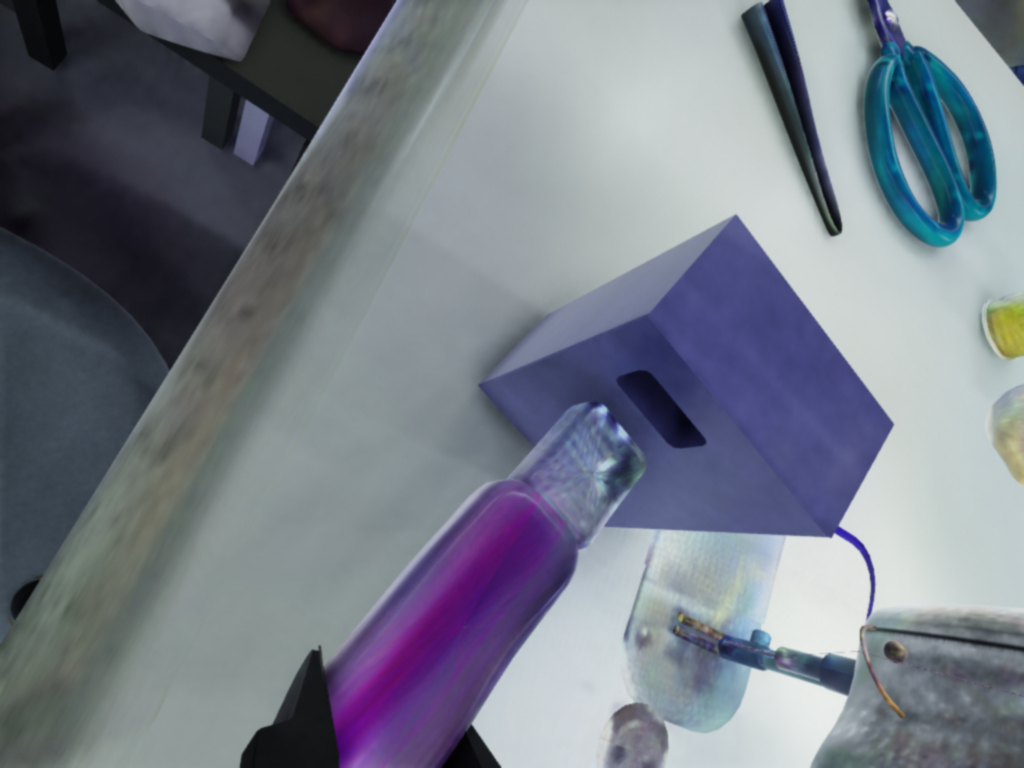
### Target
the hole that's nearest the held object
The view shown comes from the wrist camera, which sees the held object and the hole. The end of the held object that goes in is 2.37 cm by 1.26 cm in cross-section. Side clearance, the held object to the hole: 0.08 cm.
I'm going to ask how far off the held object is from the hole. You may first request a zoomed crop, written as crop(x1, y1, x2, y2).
crop(330, 298, 800, 768)
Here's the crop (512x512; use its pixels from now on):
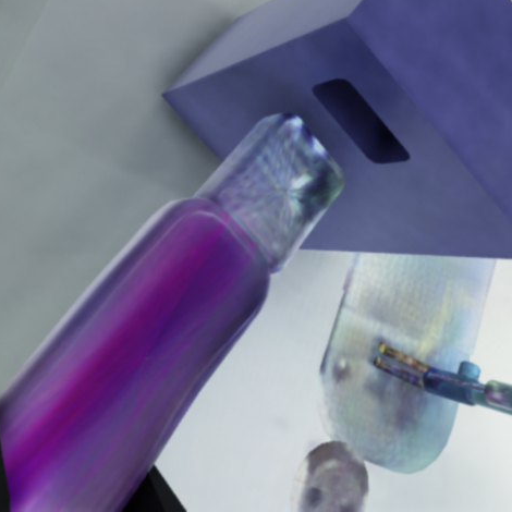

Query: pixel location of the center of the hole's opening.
[359, 122]

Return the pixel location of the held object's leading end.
[308, 144]

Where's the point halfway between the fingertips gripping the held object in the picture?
[55, 415]

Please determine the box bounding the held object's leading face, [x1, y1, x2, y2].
[266, 106, 351, 180]

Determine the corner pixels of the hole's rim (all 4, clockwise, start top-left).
[307, 87], [345, 76], [414, 160], [373, 165]

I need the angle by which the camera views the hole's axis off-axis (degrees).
58 degrees

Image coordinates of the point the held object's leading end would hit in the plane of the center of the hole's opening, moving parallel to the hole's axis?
[326, 122]

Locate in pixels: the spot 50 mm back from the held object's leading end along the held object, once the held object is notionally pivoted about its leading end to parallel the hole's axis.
[173, 310]

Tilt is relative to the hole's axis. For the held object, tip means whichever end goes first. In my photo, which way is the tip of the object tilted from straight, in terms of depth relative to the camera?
Away from the camera

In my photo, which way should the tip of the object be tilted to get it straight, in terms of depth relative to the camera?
Toward the camera

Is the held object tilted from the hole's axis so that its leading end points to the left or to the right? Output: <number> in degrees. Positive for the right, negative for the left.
-1

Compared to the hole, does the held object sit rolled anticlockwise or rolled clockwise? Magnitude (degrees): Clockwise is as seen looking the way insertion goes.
Clockwise, 1 degree

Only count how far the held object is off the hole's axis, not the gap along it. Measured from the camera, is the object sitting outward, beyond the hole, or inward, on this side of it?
Outward

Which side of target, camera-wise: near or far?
Far.
